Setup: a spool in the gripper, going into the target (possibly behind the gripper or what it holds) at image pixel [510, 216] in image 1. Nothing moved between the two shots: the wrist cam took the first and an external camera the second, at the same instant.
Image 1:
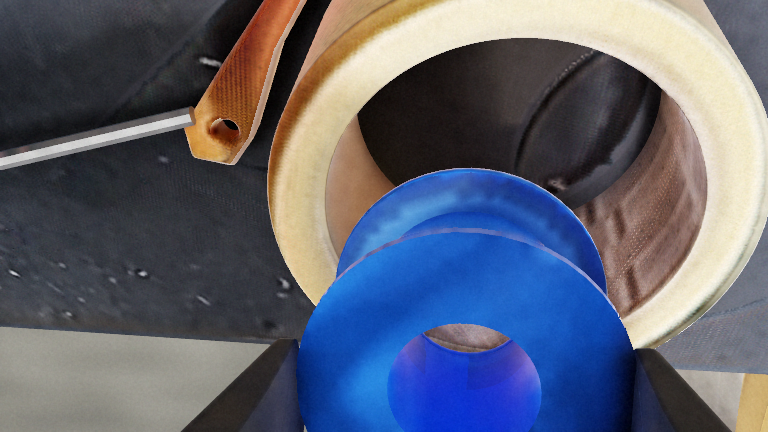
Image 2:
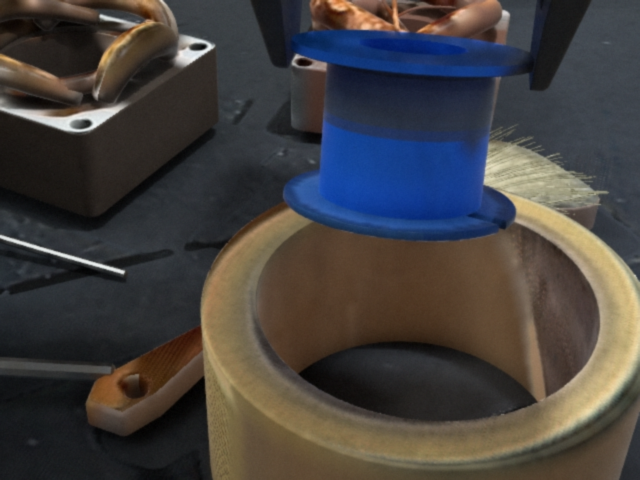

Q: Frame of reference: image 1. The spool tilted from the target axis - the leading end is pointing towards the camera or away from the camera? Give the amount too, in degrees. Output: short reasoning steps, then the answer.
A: If it were straight, the spool would be seen about 42° from end-on
It's seen about 24° from end-on
Its back end leans 42 - 24 = 18° towards the camera, so its leading end points away from the camera
Answer: 18° away

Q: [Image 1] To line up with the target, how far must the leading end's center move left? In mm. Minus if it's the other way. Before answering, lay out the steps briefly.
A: Leading end at (468, 297), target at (510, 216)
Gap along the axis ≈ 24.8 mm
Pushed straight in, it lands at (470, 219)
Its miss has a component of 40.7 px left
Scale that way ≈ 4.77 px/mm
Offset = 40.7 / 4.77 = 8.5 mm
Answer: -8.5

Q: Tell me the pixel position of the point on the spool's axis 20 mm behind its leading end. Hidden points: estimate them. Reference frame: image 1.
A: (466, 347)

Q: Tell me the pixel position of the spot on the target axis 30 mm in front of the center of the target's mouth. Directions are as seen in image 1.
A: (515, 313)

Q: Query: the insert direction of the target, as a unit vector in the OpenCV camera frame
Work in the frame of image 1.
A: [0.10, -0.58, 0.81]

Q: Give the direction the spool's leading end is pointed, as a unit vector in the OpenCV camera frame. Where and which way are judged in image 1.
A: [0.12, -0.32, 0.94]

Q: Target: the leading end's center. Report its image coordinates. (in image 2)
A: (398, 203)

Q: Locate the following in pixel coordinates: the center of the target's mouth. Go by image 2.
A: (427, 295)

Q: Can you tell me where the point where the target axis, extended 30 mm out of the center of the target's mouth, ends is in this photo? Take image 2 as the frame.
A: (440, 186)

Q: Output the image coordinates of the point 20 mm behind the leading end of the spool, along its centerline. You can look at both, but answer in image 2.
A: (407, 113)

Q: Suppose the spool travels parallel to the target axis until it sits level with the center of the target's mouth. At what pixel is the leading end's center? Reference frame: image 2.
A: (391, 292)
